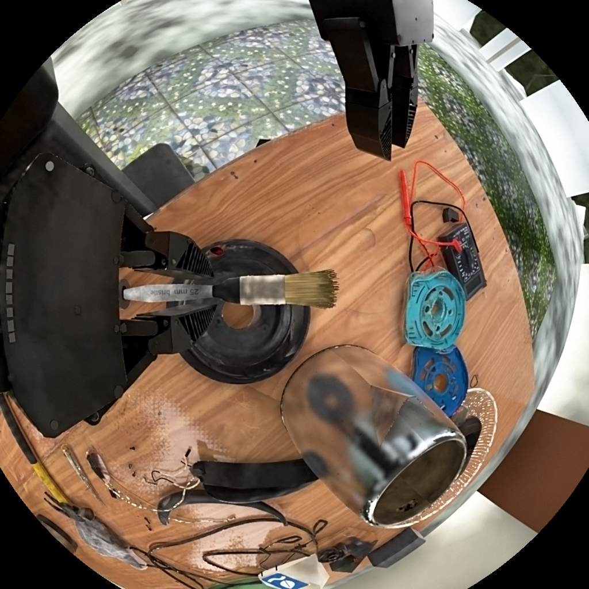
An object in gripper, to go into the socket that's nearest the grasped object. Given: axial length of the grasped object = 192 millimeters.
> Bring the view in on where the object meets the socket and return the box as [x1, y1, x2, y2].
[80, 270, 180, 370]
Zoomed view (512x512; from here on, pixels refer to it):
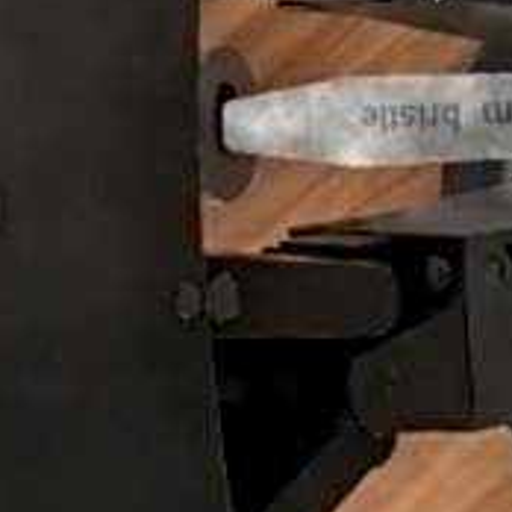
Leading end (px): [233, 125]
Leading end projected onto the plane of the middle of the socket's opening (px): [209, 126]
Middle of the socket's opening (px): [226, 123]
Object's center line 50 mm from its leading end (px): [446, 118]
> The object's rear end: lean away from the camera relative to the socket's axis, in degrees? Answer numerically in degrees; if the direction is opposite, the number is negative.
-13.6
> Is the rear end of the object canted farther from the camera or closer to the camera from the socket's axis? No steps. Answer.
Closer
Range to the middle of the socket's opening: 24.9 cm
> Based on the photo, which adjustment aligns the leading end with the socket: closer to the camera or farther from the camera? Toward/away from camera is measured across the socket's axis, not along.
Farther
